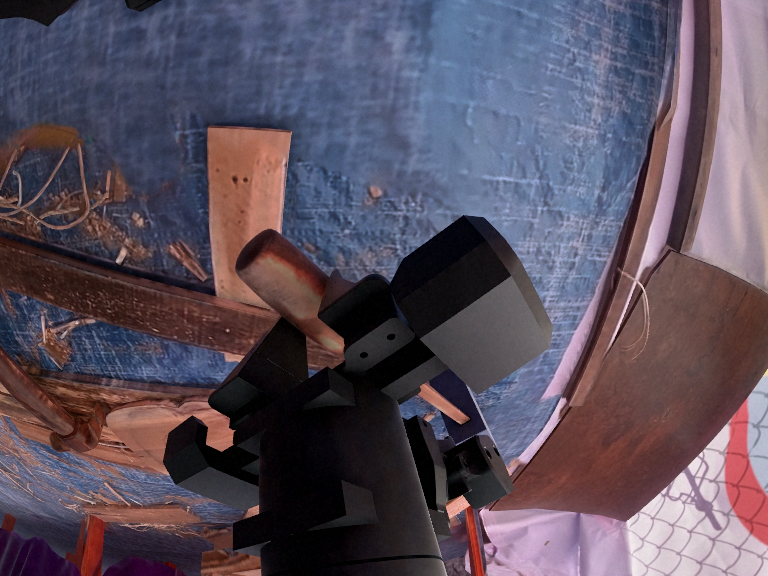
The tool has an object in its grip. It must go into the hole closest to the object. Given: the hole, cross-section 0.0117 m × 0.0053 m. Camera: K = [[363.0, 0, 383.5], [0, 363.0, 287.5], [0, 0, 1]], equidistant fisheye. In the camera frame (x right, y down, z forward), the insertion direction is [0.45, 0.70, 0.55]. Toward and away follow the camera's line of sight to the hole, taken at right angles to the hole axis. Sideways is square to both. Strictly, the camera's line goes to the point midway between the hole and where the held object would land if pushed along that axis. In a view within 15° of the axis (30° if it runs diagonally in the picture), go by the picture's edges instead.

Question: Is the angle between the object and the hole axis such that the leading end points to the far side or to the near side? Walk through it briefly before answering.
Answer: Leading end at (465, 421)
50 mm back along its center line: (442, 403)
If it were straight, that would be at (448, 396)
The difference has a component of 1.7 px to the near side
At about 0.93 px/mm, that's 1.7 / 0.93 = 1.8 mm
Its back end leans asin(1.8 / 50) = 2° that way, so its leading end points to the far side
Answer: far side
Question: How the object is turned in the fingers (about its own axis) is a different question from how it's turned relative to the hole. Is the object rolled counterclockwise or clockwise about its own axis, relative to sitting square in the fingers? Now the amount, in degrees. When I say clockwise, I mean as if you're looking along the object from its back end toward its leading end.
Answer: counterclockwise, 1°
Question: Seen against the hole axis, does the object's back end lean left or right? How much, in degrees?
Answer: left, 9°
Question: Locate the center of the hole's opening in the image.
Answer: (465, 421)
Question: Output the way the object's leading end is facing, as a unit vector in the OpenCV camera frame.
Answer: [0.57, 0.59, 0.58]
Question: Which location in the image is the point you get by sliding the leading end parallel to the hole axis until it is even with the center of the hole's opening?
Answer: (466, 422)
